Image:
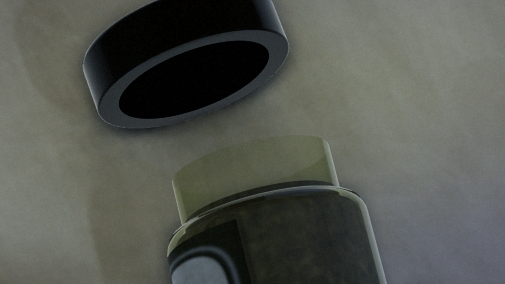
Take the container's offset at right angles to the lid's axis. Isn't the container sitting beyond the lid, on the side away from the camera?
No
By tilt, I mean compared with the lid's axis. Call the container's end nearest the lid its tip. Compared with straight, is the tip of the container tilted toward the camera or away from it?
The tip is tilted 2° toward the camera.
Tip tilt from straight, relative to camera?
2° toward the camera.
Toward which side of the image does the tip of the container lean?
Right
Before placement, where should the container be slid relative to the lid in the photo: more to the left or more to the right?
It should be slid more to the left.
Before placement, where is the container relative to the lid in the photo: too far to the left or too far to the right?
It's too far to the right.
